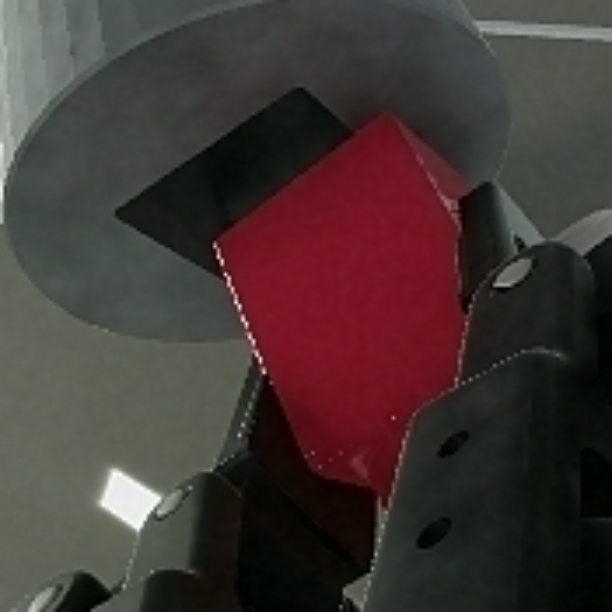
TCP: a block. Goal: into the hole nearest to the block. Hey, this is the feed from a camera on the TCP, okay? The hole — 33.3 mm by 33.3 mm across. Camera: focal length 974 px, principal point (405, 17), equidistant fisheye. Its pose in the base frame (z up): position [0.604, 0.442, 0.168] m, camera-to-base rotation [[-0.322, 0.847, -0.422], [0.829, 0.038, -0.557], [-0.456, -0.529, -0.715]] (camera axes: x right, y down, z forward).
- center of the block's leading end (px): (354, 219)
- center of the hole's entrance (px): (269, 201)
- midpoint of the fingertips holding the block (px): (417, 316)
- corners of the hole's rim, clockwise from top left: (109, 213), (300, 83), (415, 187), (246, 293)
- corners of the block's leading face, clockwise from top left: (209, 243), (386, 108), (483, 195), (329, 307)
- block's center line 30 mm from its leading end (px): (440, 384)
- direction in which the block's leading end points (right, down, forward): [-0.40, -0.61, 0.68]
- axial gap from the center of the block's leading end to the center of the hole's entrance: 4.0 mm
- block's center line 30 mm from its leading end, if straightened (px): (426, 391)
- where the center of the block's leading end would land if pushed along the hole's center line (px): (346, 199)

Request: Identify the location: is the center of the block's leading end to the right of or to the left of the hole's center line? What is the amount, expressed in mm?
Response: right, 10.8 mm

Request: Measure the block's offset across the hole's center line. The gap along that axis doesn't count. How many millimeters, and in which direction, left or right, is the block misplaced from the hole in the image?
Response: 10.8 mm, right

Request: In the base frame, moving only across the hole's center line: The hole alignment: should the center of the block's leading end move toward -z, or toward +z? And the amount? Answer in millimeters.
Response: +z, 9.5 mm

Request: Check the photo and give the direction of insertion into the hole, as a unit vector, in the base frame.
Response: [-0.72, -0.69, 0.00]

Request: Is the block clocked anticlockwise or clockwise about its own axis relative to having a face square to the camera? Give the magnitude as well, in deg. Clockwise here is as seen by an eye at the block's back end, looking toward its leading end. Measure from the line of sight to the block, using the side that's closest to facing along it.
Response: anticlockwise, 17 degrees

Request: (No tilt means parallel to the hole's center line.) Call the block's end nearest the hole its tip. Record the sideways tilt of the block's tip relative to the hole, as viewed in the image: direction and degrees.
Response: Left, 4°

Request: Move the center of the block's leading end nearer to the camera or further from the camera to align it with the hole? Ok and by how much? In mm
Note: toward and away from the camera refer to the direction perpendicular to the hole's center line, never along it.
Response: nearer, 6.0 mm

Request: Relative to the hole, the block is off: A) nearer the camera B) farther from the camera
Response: B

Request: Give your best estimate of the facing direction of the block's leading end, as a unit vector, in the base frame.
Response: [-0.67, -0.74, 0.02]
